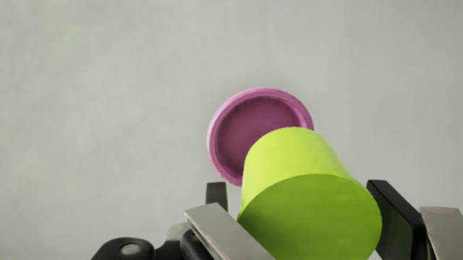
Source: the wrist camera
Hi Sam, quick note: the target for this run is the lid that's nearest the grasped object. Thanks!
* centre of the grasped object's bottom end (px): (289, 164)
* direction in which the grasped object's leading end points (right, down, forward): [-0.06, -0.40, 0.91]
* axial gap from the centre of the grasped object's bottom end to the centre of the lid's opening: 24 mm
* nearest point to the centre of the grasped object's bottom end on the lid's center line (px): (272, 154)
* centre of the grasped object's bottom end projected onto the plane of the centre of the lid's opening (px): (276, 148)
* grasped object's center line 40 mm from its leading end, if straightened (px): (320, 201)

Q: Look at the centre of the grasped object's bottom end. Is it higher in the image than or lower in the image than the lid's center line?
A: lower

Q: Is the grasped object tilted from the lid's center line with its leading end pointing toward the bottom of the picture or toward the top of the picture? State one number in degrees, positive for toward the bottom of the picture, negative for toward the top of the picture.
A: -10.3

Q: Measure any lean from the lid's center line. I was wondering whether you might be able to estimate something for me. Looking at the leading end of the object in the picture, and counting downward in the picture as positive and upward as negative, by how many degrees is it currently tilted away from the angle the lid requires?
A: -10.3°
